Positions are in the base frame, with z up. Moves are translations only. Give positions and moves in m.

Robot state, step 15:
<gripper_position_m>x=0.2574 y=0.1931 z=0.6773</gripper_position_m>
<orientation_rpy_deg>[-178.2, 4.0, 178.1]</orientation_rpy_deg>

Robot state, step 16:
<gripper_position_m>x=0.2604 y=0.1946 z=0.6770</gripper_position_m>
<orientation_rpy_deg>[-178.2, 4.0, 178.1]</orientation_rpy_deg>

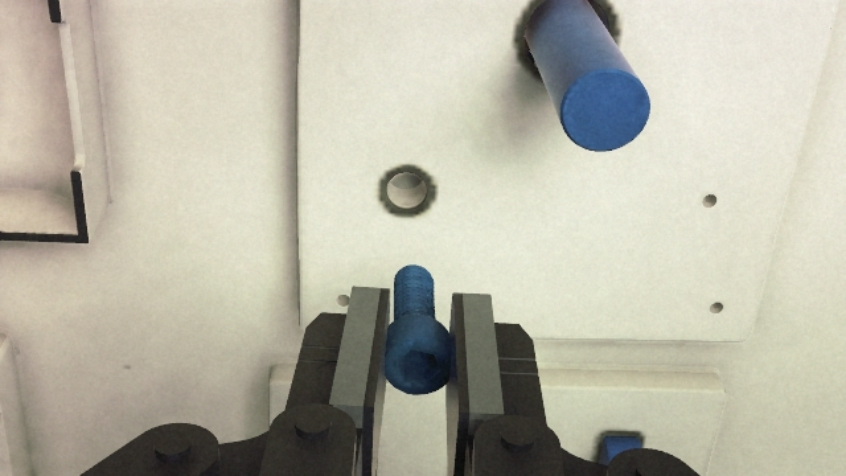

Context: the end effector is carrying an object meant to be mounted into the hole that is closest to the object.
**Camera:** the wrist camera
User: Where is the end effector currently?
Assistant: x=0.2604 y=0.1946 z=0.6770
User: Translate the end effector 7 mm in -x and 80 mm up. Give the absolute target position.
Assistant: x=0.2534 y=0.1946 z=0.7570
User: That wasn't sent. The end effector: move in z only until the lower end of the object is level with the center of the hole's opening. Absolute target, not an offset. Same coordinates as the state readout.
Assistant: x=0.2604 y=0.1946 z=0.6439
